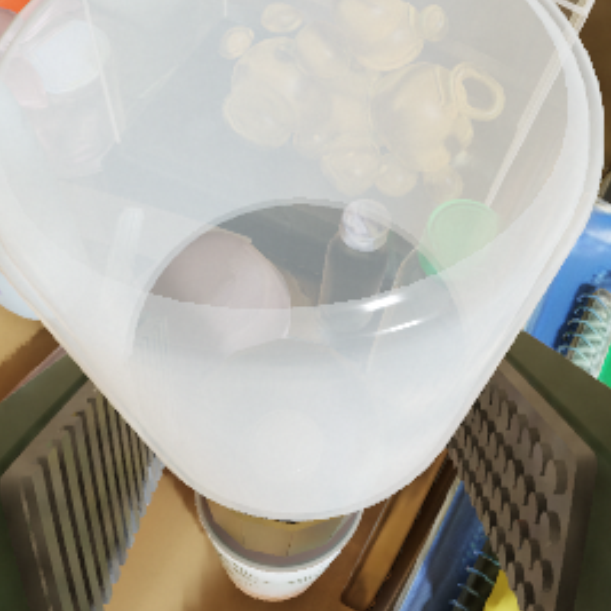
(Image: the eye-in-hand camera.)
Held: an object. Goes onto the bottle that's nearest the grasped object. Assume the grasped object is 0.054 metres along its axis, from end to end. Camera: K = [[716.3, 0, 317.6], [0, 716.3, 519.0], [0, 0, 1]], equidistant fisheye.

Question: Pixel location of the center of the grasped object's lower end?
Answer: (297, 345)
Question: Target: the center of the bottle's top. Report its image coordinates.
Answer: (287, 430)
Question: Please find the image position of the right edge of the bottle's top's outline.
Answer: (387, 443)
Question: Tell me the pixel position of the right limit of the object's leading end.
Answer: (472, 366)
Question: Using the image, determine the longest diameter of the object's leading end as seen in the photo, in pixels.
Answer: 348
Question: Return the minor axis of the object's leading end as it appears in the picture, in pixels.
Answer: 320
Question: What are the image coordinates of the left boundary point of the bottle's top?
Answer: (188, 418)
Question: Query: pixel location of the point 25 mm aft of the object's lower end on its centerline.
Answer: (291, 254)
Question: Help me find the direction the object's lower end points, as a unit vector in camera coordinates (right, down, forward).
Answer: [0.00, 0.14, 0.99]
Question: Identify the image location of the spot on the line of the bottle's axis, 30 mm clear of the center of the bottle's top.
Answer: (295, 376)
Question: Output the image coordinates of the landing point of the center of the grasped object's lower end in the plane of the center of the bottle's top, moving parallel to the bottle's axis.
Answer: (285, 446)
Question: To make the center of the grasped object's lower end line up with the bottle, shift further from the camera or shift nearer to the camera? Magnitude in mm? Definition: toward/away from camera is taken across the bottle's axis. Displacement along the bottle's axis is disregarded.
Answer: 3.5 mm further
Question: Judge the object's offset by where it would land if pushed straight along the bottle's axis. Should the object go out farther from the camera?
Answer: Yes
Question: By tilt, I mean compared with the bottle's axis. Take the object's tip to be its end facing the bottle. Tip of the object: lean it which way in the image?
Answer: Left
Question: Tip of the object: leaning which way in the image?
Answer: Right
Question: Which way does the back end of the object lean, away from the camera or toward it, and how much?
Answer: Toward the camera, 2.2 degrees.
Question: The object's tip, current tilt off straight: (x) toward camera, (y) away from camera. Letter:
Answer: y
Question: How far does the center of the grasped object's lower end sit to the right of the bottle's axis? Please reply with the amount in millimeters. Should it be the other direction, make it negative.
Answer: -0.2
